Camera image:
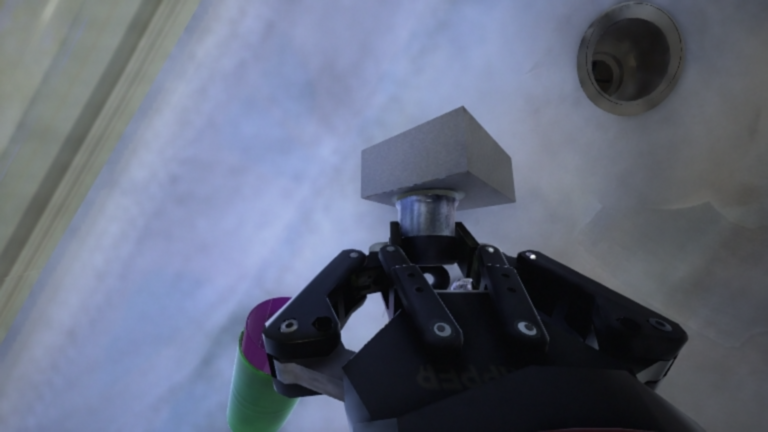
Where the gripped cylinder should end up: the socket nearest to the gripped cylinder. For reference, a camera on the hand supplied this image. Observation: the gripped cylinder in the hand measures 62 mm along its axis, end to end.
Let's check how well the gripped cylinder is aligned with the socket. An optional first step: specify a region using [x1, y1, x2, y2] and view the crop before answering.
[380, 170, 510, 300]
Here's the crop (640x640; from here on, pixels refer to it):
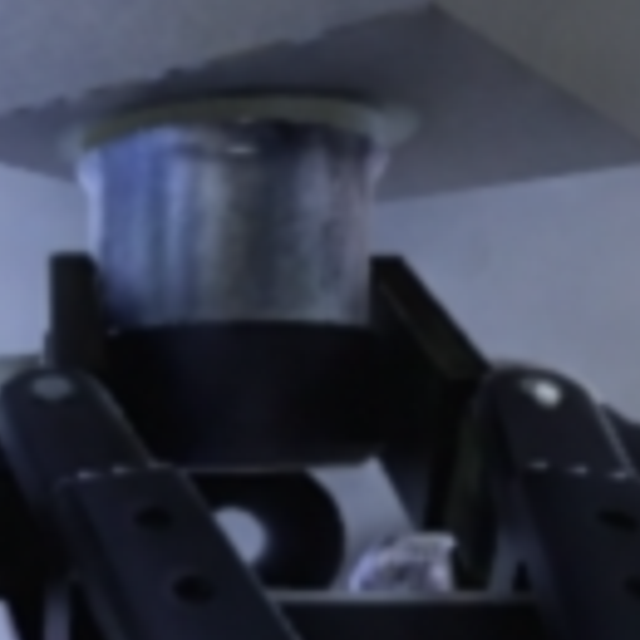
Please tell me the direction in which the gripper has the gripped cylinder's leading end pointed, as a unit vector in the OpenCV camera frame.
[0.03, -0.97, 0.24]
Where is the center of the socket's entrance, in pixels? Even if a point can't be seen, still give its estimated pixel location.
(229, 139)
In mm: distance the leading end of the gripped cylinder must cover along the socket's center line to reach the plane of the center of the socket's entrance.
5.4 mm
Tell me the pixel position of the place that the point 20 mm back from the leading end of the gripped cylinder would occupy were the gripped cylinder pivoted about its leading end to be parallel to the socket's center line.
(233, 308)
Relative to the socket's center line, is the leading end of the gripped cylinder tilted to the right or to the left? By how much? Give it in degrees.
1° right
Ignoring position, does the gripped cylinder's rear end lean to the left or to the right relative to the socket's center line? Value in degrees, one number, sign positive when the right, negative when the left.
-1
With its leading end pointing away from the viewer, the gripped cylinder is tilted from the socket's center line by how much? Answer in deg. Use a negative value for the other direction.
4
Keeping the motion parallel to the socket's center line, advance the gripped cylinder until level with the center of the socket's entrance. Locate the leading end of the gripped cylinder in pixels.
(227, 128)
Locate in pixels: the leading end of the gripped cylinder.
(228, 166)
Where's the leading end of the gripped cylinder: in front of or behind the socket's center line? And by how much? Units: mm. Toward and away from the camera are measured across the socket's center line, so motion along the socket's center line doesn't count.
Hard to tell from this view: somewhere between 15.0 mm in front and 2.0 mm in front. I'd look again from closer, or from another side.
